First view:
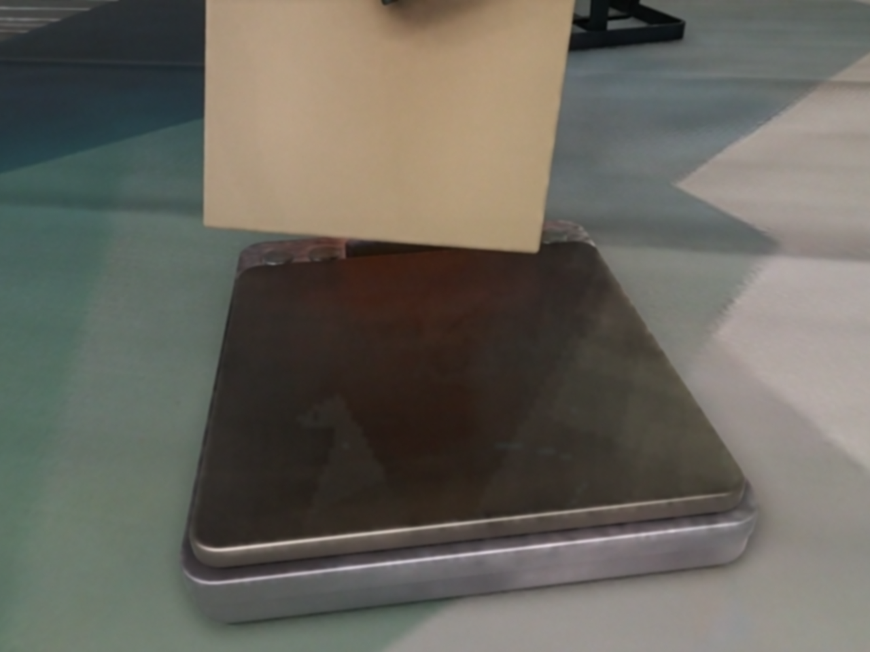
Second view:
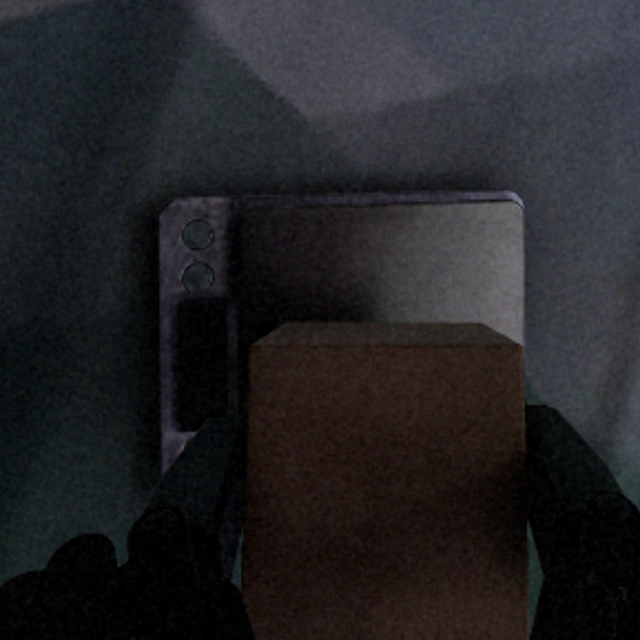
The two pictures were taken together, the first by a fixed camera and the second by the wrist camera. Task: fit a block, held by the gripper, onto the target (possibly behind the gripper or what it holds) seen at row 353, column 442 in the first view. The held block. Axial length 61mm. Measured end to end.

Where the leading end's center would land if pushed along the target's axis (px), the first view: [382, 331]
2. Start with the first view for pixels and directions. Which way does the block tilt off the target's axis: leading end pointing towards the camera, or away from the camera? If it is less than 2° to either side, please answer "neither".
Towards
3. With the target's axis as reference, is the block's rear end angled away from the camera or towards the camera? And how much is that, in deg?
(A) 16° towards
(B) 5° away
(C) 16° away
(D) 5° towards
C
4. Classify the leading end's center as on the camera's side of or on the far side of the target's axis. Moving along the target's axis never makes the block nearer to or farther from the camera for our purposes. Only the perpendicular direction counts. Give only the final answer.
Far side
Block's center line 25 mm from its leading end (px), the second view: [385, 449]
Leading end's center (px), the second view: [384, 427]
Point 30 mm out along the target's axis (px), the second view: [419, 378]
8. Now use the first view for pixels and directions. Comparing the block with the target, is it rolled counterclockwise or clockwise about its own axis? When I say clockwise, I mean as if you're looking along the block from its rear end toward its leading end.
Clockwise
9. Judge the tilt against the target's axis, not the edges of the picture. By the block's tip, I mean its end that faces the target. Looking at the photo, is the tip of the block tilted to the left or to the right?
To the left.
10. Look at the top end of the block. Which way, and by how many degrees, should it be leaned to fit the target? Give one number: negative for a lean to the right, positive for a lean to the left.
+8°
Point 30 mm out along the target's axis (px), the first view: [439, 234]
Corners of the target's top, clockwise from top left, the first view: [238, 264], [593, 236], [760, 492], [180, 557]
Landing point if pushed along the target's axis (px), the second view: [359, 393]
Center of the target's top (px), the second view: [391, 351]
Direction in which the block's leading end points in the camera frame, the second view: [-0.04, 0.14, 0.99]
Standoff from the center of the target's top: 3.1 cm
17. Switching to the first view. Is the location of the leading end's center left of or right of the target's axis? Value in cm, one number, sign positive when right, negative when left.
-1.4
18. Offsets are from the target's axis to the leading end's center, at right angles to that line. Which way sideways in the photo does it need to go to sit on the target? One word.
right
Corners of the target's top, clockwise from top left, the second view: [236, 206], [526, 198], [527, 478], [239, 524]
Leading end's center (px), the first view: [372, 213]
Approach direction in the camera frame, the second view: [-0.30, -0.01, 0.95]
